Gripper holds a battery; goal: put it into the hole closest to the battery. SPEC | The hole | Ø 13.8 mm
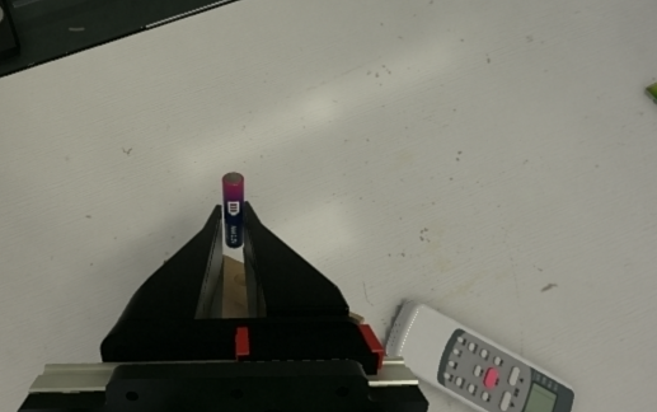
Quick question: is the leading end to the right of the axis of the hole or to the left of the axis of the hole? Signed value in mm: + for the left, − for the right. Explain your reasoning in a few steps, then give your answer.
Leading end at (234, 243), hole at (246, 279)
Gap along the axis ≈ 20.8 mm
Pushed straight in, it lands at (232, 278)
Its miss has a component of 14.1 px to the left
Scale that way ≈ 1.8 px/mm
Offset = 14.1 / 1.8 = 7.8 mm
Final answer: 7.8
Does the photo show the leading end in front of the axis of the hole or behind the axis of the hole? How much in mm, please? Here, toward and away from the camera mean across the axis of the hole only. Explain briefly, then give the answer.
Leading end at (234, 243), hole at (246, 279)
Gap along the axis ≈ 20.8 mm
Pushed straight in, it lands at (232, 278)
Its miss has a component of 0.1 px away from the viewer
Scale that way ≈ 0.94 px/mm
Offset = 0.1 / 0.94 = 0.1 mm
Final answer: 0.1 mm behind
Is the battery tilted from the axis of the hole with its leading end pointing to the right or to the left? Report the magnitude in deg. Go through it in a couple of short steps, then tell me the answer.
Leading end at (234, 243)
30 mm back along its center line: (233, 202)
If it were straight, that would be at (238, 189)
The difference has a component of 3.2 px to the left
At about 1.99 px/mm, that's 3.2 / 1.99 = 1.6 mm
Its rear end leans asin(1.6 / 30) = 3° that way, so its leading end points to the right
Final answer: 3° right
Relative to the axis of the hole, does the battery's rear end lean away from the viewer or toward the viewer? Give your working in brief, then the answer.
If it were straight, the battery would be seen about 67° from end-on
It's seen about 40° from end-on
Its rear end leans 67 - 40 = 27° toward the viewer, so its leading end points away from the viewer
Final answer: toward
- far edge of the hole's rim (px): (246, 273)
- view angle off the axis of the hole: 60°
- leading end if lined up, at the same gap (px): (249, 244)
